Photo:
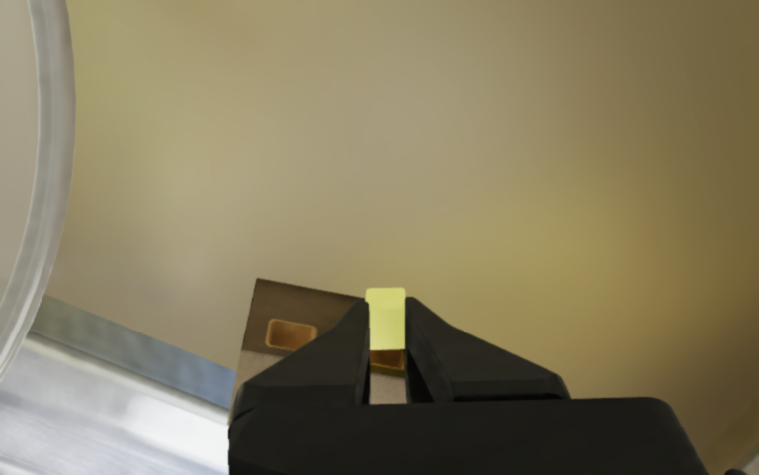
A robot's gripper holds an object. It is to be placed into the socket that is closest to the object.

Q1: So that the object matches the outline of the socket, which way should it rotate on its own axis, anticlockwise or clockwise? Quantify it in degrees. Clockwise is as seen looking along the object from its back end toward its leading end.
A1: anticlockwise, 3°
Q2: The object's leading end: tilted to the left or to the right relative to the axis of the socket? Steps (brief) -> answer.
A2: Leading end at (387, 341)
10 mm back along its center line: (385, 309)
If it were straight, that would be at (396, 310)
The difference has a component of 11.0 px to the left
At about 4.0 px/mm, that's 11.0 / 4.0 = 2.8 mm
Its back end leans asin(2.8 / 10) = 16° that way, so its leading end points to the right
Answer: right
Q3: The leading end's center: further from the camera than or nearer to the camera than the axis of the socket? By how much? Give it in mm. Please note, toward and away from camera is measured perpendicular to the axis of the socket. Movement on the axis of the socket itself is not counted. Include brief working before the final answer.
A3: Leading end at (387, 341), socket at (387, 353)
Gap along the axis ≈ 7.0 mm
Pushed straight in, it lands at (381, 362)
Its miss has a component of 10.6 px nearer to the camera
Scale that way ≈ 2.33 px/mm
Offset = 10.6 / 2.33 = 4.5 mm
Answer: nearer, 4.5 mm
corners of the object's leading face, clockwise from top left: (368, 331), (406, 330), (406, 351), (367, 352)
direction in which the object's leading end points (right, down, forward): [0.05, 0.87, 0.49]
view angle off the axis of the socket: 53°
